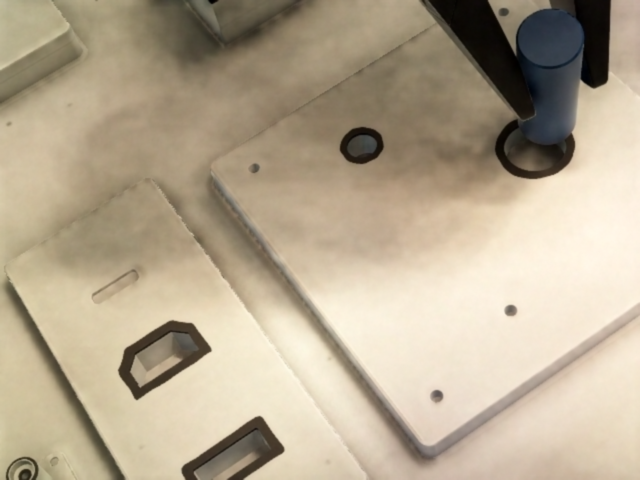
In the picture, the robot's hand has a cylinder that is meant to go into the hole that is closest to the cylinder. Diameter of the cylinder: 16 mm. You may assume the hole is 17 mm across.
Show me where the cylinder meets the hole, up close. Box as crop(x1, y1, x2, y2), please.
crop(400, 0, 640, 240)
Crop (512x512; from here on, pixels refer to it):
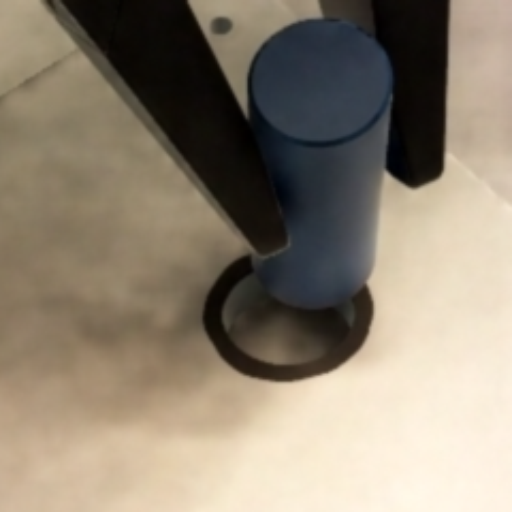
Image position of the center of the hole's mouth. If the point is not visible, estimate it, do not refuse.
[288, 311]
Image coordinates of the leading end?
[313, 253]
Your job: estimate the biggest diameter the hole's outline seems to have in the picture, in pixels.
132
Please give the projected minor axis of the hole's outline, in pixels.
106
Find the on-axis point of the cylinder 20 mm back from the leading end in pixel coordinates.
[315, 189]
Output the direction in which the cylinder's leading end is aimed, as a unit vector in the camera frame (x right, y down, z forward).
[0.17, 0.30, 0.94]
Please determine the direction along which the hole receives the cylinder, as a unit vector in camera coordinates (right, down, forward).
[0.17, 0.53, 0.83]
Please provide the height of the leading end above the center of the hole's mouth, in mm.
4
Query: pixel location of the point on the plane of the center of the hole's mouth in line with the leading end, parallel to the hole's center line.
[313, 273]
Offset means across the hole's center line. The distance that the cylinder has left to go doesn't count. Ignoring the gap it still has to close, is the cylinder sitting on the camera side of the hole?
No
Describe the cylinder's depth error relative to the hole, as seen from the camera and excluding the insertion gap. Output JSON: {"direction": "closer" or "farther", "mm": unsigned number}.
{"direction": "farther", "mm": 6}
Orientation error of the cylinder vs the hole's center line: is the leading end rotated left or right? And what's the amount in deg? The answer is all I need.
1° left
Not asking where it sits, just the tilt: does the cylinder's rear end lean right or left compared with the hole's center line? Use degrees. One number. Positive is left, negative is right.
-1
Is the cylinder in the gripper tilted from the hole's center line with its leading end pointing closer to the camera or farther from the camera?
farther
